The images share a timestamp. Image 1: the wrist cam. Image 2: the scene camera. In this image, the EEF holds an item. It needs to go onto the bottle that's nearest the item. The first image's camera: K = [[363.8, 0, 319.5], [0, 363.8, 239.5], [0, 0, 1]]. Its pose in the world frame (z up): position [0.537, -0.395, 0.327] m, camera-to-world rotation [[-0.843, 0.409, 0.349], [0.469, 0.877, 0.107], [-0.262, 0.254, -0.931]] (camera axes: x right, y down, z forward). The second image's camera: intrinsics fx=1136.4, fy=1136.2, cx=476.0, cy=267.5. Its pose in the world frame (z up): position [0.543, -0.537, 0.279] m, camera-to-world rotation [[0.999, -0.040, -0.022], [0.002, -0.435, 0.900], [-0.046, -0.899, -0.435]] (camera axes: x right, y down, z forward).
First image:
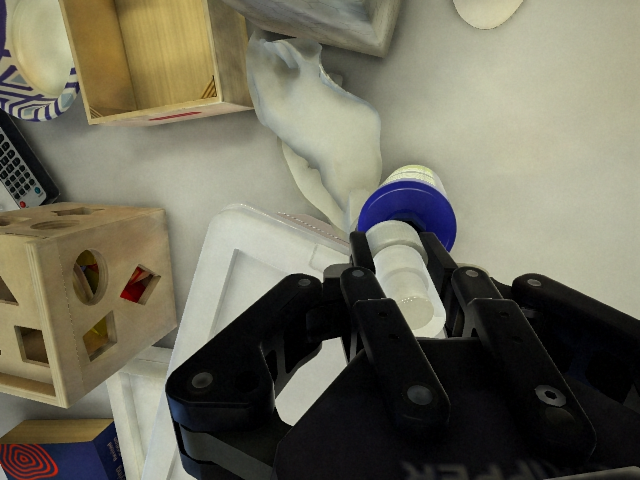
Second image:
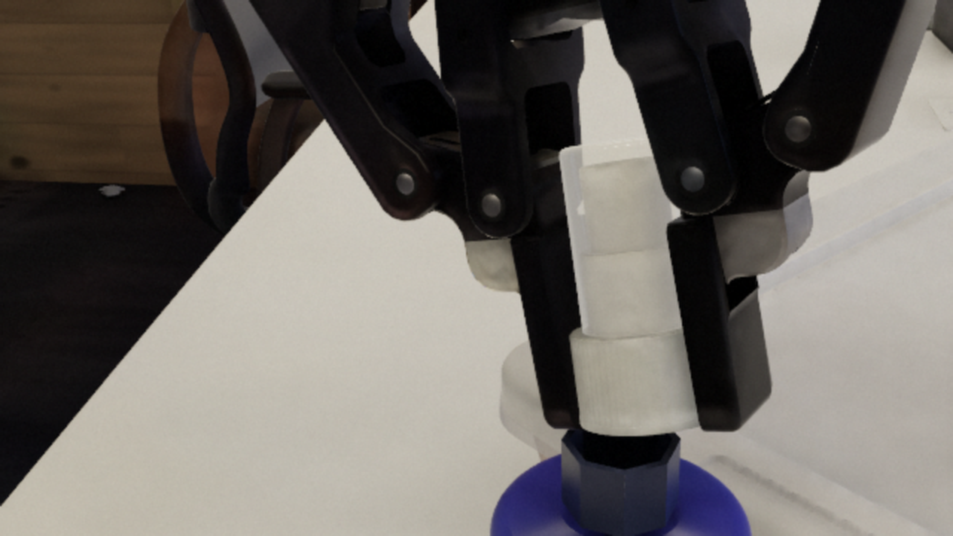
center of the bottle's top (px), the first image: [403, 239]
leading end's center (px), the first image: [389, 246]
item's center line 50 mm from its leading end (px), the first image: [414, 320]
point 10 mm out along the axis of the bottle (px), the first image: [402, 245]
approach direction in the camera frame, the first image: [0.26, -0.25, 0.93]
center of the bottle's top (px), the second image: [620, 439]
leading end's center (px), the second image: [655, 415]
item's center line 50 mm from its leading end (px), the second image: [618, 146]
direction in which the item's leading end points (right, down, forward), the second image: [0.15, 0.98, 0.10]
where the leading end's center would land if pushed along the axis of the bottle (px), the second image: [654, 439]
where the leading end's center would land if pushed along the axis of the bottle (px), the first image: [390, 243]
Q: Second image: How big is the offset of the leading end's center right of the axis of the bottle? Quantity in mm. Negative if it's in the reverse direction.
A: +6
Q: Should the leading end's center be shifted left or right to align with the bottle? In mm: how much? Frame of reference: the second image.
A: left, 6 mm
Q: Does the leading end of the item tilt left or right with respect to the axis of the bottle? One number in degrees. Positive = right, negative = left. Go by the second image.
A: +9
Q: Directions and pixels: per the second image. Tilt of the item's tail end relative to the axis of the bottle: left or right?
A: left
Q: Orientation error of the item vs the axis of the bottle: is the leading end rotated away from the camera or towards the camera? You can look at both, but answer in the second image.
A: towards
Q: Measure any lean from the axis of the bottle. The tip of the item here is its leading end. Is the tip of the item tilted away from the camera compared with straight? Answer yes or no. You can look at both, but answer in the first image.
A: no
